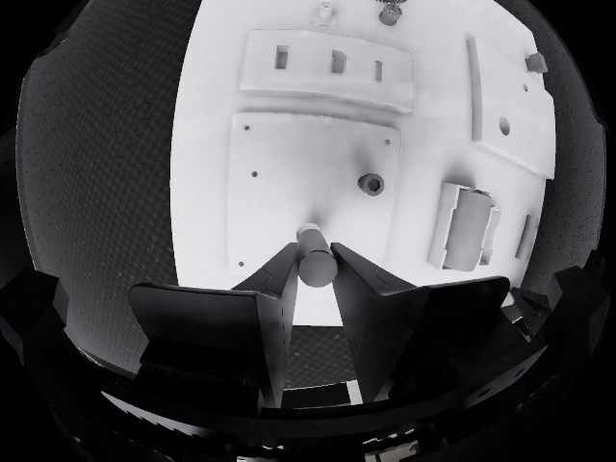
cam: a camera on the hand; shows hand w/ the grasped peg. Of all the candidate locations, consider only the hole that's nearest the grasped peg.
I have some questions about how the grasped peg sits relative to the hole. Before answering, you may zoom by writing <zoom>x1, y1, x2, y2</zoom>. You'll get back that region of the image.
<zoom>270, 200, 370, 300</zoom>
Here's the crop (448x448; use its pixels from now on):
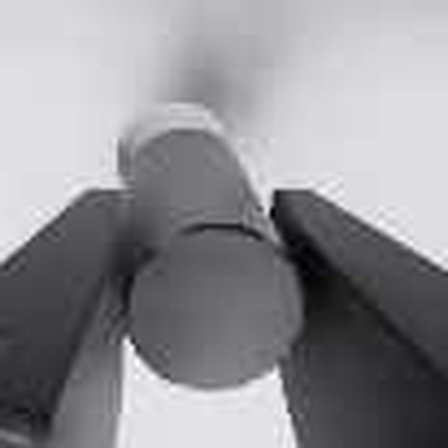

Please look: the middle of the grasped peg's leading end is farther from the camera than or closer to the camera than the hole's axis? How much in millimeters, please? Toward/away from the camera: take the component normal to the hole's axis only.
0.5 mm farther

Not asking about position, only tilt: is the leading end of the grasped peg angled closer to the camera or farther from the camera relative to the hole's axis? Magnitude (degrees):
5 degrees farther

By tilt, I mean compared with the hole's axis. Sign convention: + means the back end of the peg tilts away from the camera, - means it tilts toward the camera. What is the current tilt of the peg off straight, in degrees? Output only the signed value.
-5

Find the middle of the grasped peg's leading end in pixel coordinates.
[184, 185]

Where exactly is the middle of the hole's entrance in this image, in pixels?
[176, 159]

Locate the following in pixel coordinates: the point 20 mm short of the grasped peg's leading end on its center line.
[194, 224]

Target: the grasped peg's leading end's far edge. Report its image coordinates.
[196, 240]

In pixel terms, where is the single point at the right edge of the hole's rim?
[235, 147]

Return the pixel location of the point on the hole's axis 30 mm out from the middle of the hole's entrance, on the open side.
[192, 234]

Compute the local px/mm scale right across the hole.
6.9

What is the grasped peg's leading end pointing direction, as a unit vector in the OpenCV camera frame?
[-0.04, -0.18, 0.98]

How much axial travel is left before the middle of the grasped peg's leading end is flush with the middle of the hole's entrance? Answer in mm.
10.4 mm

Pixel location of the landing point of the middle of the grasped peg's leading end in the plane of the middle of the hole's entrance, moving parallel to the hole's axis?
[179, 162]
